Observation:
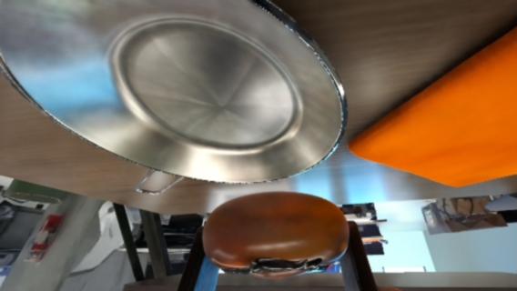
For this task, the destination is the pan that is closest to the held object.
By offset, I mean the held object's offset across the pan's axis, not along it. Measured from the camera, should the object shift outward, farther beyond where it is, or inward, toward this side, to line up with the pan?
Inward
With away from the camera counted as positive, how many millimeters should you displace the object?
-4 mm
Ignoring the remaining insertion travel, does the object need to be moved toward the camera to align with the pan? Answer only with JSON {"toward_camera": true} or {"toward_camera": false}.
{"toward_camera": true}
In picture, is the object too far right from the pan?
Yes
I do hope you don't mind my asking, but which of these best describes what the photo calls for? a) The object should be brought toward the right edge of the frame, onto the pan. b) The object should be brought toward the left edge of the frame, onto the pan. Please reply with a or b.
b
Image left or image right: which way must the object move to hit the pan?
Image left
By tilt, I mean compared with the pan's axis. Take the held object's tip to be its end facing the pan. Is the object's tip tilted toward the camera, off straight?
No.
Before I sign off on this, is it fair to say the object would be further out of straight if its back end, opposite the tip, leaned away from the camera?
No
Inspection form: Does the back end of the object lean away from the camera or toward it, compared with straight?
The back end leans 5.4° toward the camera.
